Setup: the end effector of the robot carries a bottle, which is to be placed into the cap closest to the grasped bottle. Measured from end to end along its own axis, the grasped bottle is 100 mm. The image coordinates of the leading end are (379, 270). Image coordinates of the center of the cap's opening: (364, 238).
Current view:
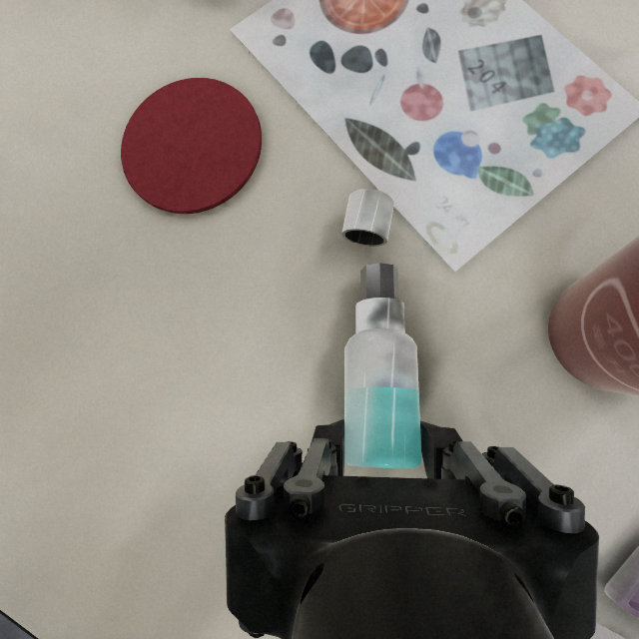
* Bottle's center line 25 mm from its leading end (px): (380, 314)
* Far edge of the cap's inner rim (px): (363, 244)
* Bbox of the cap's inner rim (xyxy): [344, 230, 384, 245]
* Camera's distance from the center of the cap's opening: 23.5 cm
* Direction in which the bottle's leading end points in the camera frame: [0.02, -0.96, 0.27]
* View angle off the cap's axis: 71°
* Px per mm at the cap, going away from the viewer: 0.6

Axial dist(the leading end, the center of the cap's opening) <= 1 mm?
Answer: No
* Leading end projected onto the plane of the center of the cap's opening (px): (384, 243)
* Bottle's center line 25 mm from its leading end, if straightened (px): (370, 315)

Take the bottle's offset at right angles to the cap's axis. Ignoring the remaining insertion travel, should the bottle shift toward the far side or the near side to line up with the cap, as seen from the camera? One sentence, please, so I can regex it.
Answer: It should shift toward the near side.

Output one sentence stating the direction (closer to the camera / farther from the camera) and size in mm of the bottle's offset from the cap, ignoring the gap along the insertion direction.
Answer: The bottle is 2.5 mm farther from the camera.

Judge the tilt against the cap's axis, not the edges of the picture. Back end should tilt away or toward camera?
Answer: away

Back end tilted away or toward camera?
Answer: toward

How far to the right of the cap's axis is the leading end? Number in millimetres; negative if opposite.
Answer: 11.0

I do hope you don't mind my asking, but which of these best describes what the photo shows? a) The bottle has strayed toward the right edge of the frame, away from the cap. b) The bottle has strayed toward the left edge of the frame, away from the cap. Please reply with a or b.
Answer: a

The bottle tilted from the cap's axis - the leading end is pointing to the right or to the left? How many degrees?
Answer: 11° left

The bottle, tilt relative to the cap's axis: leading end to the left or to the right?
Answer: Left
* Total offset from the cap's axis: 11.3 mm
